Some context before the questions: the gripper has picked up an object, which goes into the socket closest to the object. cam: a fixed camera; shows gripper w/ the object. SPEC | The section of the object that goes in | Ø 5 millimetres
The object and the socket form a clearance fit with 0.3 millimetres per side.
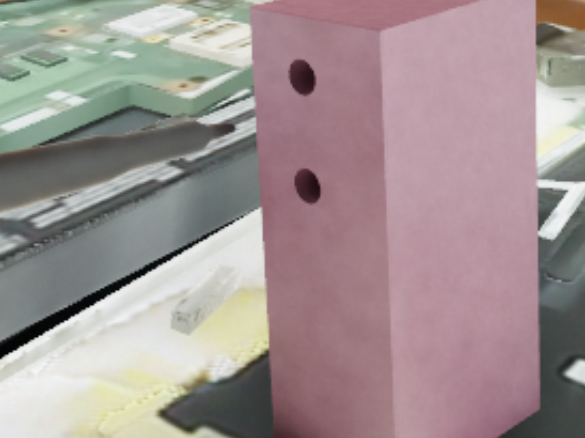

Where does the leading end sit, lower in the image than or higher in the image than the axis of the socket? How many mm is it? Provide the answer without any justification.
lower, 3.8 mm
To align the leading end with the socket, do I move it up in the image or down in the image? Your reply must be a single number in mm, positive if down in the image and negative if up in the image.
-3.8
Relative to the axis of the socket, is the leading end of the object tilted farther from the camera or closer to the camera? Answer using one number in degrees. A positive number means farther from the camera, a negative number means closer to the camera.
2
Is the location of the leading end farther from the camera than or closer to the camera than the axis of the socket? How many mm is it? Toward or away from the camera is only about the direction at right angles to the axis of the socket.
farther, 1.2 mm
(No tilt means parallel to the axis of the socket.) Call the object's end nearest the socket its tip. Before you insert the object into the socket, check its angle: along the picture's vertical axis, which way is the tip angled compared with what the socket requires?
Down
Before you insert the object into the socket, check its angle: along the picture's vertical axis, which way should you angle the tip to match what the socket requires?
Up
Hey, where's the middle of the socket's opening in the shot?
[302, 77]
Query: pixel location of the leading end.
[231, 127]
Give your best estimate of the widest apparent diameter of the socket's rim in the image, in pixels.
37 px
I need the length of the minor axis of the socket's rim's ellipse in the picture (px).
25 px
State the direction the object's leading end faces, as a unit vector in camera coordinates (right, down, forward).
[0.73, -0.11, 0.67]
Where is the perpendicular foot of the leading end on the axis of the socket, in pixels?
[228, 101]
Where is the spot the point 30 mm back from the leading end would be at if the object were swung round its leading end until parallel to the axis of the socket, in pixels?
[61, 185]
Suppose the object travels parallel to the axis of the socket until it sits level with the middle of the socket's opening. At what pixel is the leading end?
[305, 102]
